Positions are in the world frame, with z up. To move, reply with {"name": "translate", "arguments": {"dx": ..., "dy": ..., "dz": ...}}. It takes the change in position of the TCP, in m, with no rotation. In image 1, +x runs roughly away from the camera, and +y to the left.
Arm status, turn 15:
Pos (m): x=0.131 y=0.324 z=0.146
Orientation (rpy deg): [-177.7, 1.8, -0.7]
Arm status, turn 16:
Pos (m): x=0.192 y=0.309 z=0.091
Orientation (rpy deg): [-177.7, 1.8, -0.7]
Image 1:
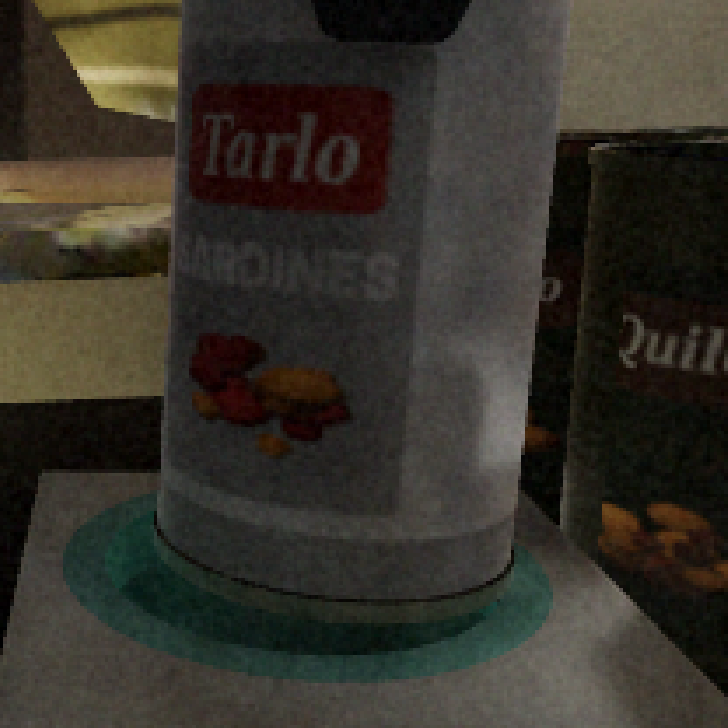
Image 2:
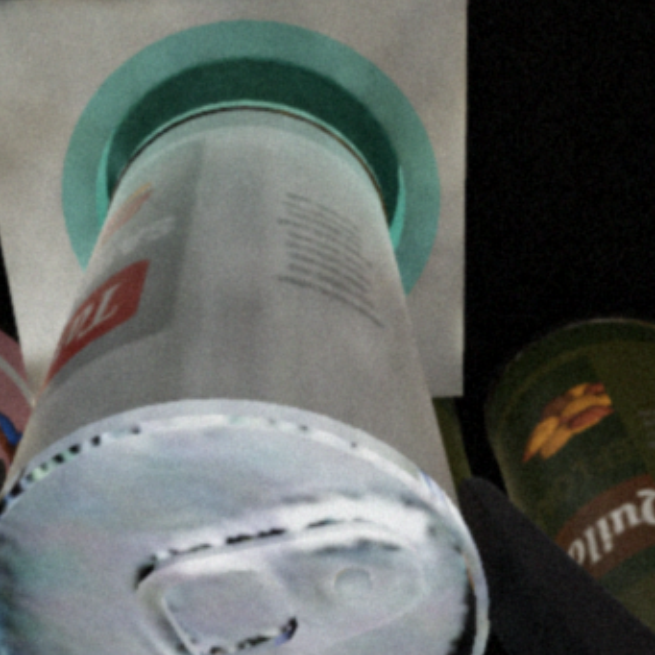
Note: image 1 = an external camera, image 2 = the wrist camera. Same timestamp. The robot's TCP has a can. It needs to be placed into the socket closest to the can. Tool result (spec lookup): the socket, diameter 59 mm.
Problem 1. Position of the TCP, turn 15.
x=0.131 y=0.324 z=0.146
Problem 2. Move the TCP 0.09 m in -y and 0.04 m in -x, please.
{"name": "translate", "arguments": {"dx": -0.040, "dy": -0.090, "dz": 0.000}}
